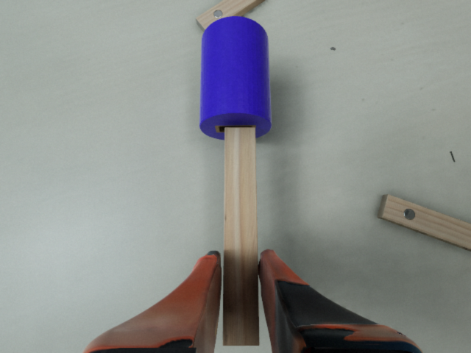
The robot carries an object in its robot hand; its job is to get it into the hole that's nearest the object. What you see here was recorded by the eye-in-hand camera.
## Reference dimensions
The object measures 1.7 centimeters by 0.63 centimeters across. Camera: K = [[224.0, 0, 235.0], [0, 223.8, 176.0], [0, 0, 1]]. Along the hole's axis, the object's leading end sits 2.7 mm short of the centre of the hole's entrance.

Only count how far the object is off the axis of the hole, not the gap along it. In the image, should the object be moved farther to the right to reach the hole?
No
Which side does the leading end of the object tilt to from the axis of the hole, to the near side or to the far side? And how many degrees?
Far side, 1°
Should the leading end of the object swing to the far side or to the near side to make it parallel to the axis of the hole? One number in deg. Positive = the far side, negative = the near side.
-1
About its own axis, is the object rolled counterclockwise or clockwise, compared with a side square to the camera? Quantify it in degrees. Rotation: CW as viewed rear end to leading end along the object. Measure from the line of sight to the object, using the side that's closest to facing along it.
Clockwise, 1°
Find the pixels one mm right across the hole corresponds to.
1.7
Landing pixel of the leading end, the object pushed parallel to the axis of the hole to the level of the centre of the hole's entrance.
[240, 124]
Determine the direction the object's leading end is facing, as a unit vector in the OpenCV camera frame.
[0.00, -0.98, 0.19]
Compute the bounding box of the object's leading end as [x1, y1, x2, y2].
[224, 126, 255, 131]
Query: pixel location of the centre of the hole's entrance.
[235, 129]
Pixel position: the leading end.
[240, 129]
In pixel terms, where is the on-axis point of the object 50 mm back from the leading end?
[240, 219]
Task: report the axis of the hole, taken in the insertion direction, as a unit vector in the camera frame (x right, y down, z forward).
[-0.01, -0.98, 0.18]
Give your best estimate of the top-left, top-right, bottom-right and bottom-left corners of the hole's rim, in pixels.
[218, 126], [252, 125], [251, 131], [219, 132]
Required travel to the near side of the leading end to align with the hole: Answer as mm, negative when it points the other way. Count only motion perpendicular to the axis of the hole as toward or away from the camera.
-6.4
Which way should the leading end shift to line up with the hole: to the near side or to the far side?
Far side
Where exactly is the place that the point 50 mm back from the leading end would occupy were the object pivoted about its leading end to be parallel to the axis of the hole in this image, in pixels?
[241, 219]
